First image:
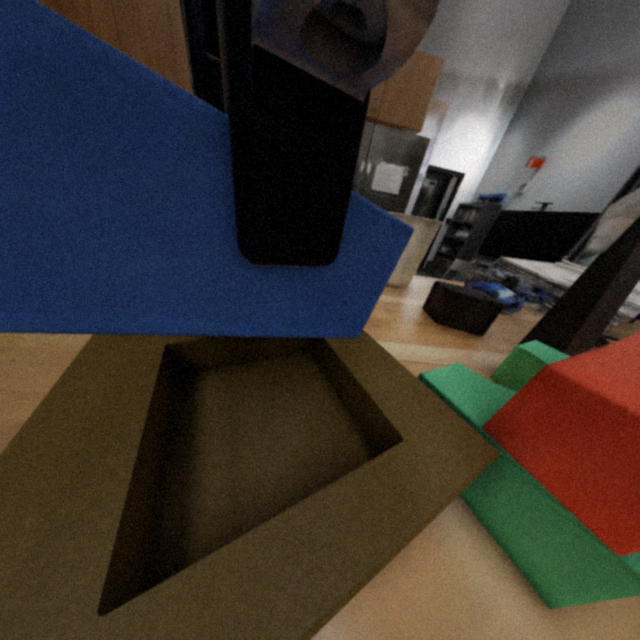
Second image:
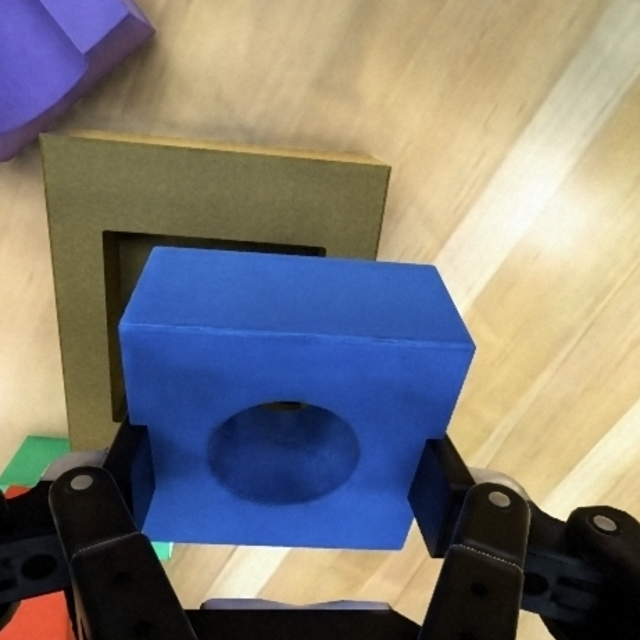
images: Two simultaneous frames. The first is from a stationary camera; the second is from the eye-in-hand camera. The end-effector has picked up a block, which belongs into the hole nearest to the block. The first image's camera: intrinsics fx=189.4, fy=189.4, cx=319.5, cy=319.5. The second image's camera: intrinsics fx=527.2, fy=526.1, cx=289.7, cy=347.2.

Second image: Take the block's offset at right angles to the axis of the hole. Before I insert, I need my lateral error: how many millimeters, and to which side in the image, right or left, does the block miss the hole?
24.8 mm, right
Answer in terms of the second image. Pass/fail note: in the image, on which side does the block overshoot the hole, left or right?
Right
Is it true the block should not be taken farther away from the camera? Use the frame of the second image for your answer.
No
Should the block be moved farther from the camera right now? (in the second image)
Yes
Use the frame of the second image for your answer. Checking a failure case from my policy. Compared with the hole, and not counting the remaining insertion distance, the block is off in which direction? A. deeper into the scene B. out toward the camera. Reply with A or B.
B
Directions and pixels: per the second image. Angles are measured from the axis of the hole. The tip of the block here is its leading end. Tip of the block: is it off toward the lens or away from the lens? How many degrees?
Toward the lens, 12°
